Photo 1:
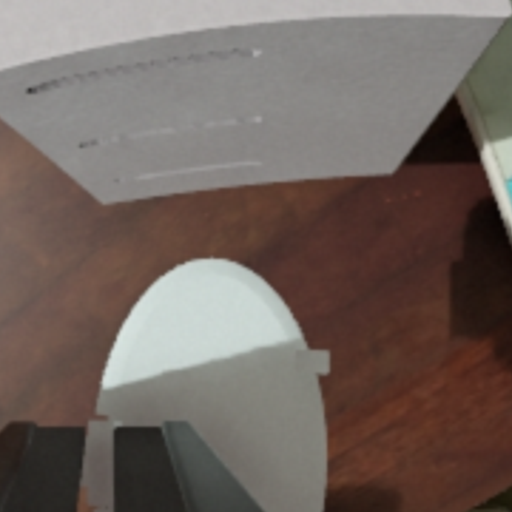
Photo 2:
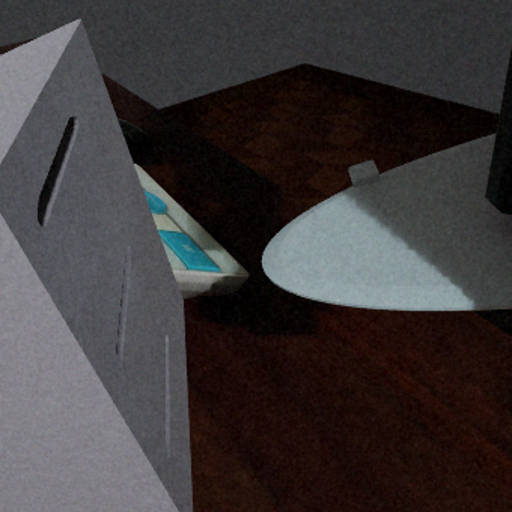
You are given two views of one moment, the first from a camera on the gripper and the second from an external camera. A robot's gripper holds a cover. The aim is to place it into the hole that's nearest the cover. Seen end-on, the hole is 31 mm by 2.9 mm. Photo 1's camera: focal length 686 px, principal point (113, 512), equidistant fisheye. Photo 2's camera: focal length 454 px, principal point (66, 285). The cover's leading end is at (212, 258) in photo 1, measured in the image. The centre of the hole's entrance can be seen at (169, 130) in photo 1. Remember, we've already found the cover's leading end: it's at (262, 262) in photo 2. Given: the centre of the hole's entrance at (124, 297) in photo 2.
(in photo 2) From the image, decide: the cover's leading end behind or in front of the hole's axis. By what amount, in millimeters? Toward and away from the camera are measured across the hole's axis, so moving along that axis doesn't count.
Behind, 4.4 mm
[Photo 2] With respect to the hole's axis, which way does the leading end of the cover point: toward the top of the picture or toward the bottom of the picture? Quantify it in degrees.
Down, 2 degrees
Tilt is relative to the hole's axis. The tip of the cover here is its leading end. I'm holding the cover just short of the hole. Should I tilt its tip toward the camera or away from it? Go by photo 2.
Toward the camera.
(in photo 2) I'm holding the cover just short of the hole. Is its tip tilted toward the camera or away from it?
Away from the camera.
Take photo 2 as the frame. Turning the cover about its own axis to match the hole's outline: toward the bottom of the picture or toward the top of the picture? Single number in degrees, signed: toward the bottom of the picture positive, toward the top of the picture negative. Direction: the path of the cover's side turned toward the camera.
6
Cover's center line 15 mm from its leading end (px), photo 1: (211, 347)
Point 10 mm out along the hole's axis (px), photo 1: (177, 185)
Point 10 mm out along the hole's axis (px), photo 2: (181, 285)
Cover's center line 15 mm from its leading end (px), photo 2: (369, 237)
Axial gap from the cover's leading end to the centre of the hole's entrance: 22.8 mm
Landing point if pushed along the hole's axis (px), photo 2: (129, 290)
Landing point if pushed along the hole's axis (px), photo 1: (194, 130)
